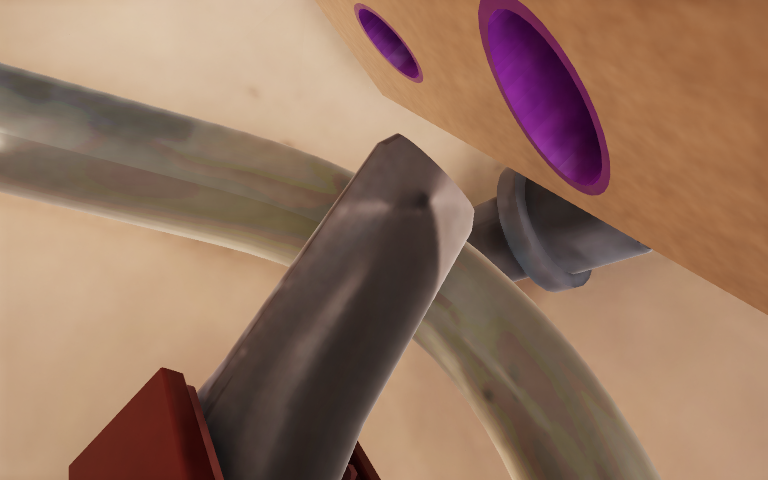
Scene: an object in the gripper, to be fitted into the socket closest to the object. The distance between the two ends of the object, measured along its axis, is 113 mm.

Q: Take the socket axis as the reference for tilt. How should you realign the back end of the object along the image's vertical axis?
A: Tilt it up

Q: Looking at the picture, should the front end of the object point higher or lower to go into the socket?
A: lower

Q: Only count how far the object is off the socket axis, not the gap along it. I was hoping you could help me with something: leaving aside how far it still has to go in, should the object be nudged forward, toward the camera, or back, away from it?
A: forward

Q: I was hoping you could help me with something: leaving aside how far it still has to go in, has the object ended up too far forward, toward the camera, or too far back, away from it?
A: back

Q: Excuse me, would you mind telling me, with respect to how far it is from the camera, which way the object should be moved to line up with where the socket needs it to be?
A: Nearer the camera

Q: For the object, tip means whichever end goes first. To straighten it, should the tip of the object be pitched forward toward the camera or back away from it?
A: The tip should be pitched forward toward the camera.

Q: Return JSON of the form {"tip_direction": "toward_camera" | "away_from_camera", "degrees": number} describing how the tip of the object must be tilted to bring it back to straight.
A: {"tip_direction": "toward_camera", "degrees": 5.1}

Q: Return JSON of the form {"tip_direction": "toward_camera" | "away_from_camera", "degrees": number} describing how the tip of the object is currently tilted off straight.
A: {"tip_direction": "away_from_camera", "degrees": 5.1}
